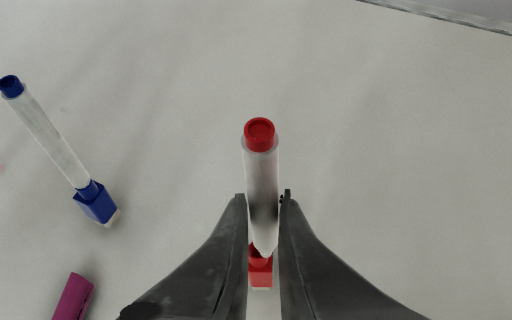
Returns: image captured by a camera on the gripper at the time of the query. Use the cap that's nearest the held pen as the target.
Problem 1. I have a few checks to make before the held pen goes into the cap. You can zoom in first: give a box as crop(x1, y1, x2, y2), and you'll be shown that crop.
crop(200, 210, 310, 320)
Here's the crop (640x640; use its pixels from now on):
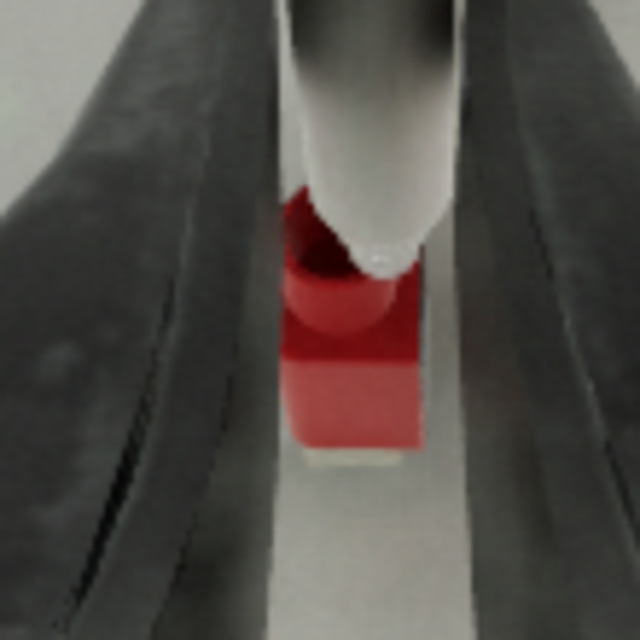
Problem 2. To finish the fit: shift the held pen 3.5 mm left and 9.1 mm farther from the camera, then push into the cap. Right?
Yes. It's already straight, so go ahead.
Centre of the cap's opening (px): [333, 231]
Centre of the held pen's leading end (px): [385, 264]
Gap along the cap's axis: 16.0 mm
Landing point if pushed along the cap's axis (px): [391, 342]
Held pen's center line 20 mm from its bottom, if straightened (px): [376, 147]
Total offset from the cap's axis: 9.8 mm
